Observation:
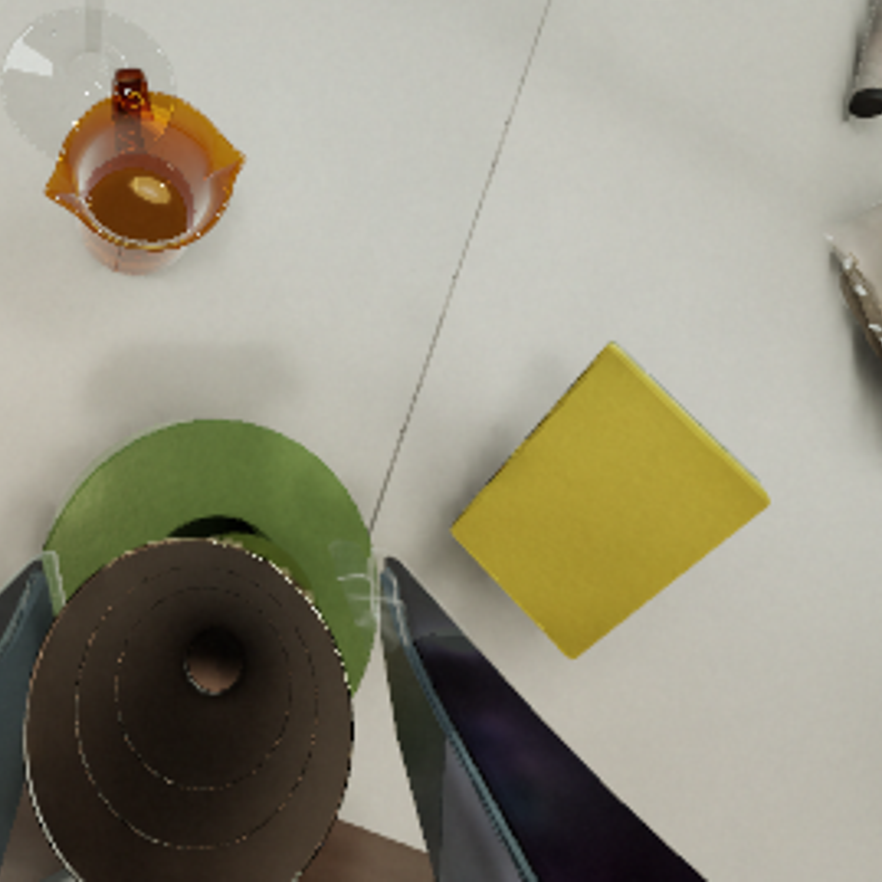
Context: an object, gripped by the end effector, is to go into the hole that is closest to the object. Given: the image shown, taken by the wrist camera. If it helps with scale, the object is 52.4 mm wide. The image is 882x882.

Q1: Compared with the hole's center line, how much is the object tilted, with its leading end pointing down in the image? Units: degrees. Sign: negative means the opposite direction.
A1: 11
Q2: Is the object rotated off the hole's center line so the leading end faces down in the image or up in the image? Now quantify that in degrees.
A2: down, 11°
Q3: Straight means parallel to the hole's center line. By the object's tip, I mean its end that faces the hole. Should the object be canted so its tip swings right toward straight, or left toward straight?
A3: Left
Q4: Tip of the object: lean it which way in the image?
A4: Left
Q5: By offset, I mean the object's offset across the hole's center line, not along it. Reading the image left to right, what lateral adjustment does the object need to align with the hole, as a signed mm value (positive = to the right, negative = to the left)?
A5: -2.5 mm
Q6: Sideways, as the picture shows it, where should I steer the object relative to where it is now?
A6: Further left
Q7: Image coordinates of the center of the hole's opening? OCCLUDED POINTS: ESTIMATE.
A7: (215,599)
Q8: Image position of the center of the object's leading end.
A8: (235,623)
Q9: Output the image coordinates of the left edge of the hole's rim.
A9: (134,604)
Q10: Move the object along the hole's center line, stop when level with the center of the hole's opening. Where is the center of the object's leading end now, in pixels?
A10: (222,606)
